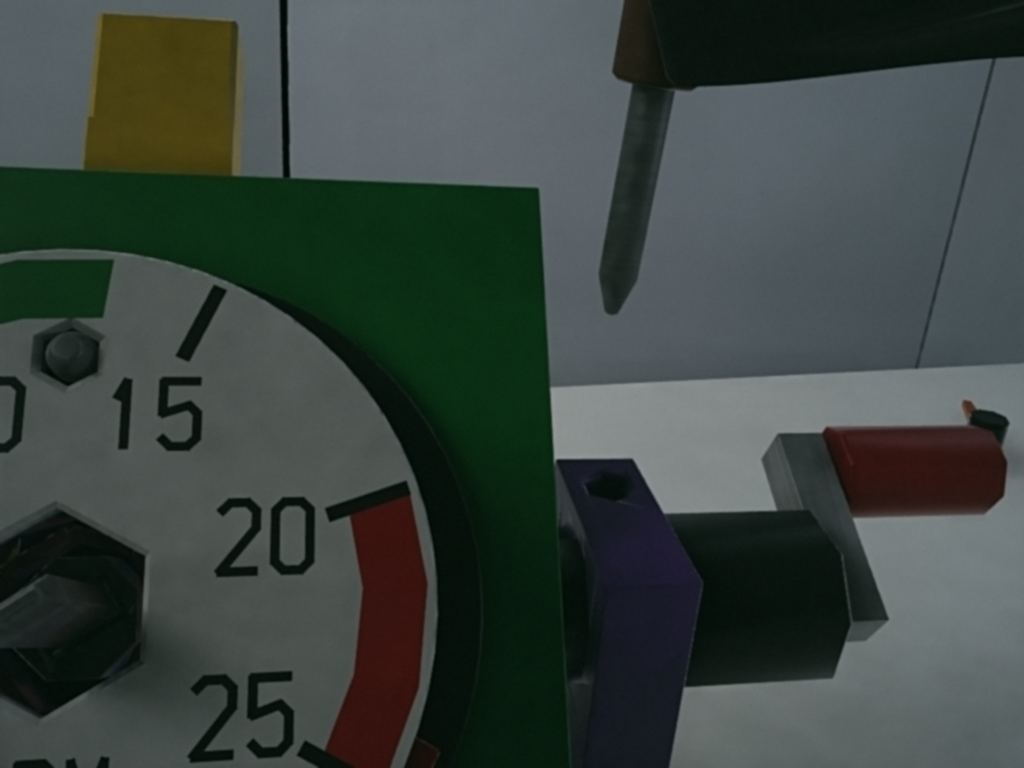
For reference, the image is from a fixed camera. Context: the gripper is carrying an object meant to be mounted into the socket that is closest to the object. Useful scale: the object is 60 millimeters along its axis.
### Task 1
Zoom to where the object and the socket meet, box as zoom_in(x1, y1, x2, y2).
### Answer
zoom_in(290, 30, 820, 560)
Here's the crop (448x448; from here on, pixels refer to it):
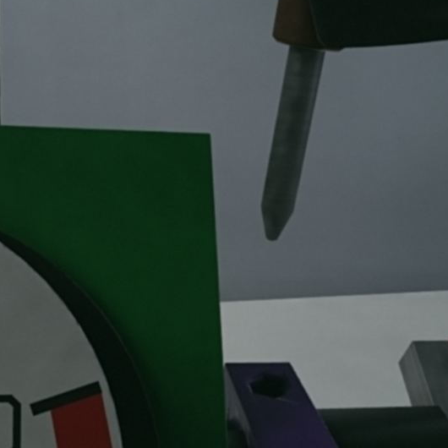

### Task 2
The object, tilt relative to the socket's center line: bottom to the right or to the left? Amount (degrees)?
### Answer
Left, 4°

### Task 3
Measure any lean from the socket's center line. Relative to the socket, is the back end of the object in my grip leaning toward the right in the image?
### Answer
Yes

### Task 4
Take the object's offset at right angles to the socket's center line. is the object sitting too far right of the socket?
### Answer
no

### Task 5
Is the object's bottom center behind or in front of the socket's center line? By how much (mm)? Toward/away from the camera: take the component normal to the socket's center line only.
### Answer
Behind, 0.3 mm

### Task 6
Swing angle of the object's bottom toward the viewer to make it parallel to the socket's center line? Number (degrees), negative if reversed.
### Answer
0

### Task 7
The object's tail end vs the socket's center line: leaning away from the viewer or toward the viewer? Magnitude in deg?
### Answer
0°

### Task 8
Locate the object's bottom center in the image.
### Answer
[271, 239]

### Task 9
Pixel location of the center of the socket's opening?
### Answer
[268, 384]

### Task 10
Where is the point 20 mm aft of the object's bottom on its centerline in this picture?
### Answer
[291, 130]

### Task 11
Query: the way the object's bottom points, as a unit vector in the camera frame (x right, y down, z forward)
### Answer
[-0.13, 0.90, 0.41]

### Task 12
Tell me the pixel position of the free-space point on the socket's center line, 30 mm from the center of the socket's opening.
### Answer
[287, 239]

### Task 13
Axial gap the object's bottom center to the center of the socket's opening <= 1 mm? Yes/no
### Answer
No

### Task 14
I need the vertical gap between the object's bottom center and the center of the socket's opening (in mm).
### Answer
29.5 mm
